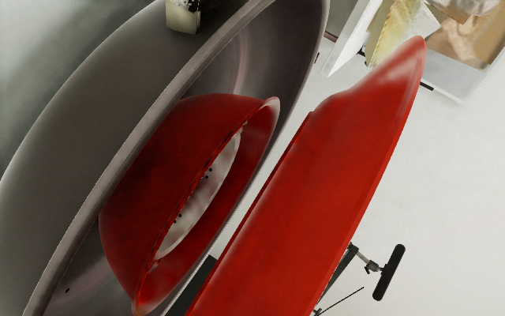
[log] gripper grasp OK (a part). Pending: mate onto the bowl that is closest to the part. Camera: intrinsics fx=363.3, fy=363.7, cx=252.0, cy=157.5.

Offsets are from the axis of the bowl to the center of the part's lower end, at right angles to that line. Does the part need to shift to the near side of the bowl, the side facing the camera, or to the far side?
far

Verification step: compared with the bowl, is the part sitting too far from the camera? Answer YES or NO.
NO

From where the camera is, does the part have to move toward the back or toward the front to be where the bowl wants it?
back

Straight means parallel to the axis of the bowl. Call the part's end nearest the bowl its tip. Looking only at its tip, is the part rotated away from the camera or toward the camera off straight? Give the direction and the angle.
Toward the camera, 4°

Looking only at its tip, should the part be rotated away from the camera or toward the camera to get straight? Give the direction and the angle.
Away from the camera, 4°

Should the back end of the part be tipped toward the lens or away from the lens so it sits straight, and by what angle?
Toward the lens, 4°
